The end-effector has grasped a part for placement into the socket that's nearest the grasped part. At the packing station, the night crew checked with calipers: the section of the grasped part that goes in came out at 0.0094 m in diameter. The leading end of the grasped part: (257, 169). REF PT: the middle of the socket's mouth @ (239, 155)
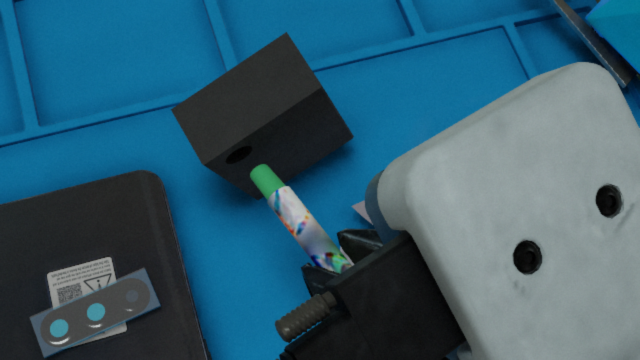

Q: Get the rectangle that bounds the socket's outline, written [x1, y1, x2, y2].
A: [225, 145, 252, 164]
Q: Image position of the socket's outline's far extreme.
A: (242, 159)
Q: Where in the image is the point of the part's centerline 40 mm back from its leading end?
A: (326, 258)
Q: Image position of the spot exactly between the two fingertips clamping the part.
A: (323, 255)
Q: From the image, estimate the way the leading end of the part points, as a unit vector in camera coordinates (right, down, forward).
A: [-0.59, -0.73, 0.36]
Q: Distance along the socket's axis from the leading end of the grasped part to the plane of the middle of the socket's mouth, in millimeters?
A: 9.1 mm
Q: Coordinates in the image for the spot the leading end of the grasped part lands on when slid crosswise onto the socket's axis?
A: (251, 176)
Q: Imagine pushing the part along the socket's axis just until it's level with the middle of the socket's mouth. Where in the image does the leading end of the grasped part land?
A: (245, 148)
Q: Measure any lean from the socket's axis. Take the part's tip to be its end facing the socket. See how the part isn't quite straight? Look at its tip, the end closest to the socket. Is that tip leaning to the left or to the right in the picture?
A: Left
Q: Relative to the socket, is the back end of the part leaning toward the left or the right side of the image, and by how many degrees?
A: Toward the right side, 6 degrees
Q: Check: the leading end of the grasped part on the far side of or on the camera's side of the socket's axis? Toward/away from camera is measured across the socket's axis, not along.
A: camera's side
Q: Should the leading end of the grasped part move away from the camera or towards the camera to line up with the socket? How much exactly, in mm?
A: away, 2.1 mm
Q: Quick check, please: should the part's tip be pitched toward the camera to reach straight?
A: Yes
